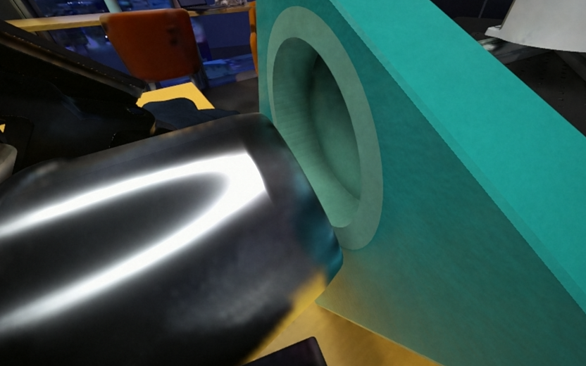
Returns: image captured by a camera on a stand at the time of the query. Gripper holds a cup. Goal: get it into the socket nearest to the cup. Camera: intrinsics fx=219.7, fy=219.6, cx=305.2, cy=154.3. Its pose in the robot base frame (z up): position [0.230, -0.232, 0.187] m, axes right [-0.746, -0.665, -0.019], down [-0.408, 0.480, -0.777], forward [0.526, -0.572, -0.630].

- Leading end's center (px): [299, 185]
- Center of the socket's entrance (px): [304, 139]
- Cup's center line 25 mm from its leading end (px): [234, 221]
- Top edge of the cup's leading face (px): [261, 113]
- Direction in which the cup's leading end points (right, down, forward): [0.87, -0.46, 0.18]
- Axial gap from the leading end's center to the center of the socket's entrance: 7.4 mm
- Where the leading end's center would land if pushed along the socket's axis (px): [318, 178]
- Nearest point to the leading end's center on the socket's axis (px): [285, 144]
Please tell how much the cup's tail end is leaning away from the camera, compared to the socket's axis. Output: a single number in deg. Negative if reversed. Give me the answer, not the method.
+9
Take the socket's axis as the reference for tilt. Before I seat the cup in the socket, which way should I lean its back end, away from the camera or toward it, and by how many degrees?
Toward the camera, by 9 degrees.
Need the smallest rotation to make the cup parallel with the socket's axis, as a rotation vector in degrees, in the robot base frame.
[12, -5, 0]
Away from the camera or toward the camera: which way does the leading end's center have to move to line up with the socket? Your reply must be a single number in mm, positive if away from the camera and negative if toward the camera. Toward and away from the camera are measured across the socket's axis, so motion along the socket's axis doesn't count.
+1.4
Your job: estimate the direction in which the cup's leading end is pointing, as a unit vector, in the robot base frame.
[-0.36, -0.90, 0.23]
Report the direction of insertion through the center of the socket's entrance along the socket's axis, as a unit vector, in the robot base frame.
[-0.38, -0.92, 0.00]
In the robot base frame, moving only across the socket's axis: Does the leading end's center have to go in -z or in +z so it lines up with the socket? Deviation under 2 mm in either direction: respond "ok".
+z
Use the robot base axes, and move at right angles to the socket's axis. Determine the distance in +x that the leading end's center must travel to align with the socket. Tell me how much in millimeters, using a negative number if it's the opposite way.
+10.6
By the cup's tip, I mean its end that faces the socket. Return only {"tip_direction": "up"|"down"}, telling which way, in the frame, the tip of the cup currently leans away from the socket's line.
{"tip_direction": "up"}
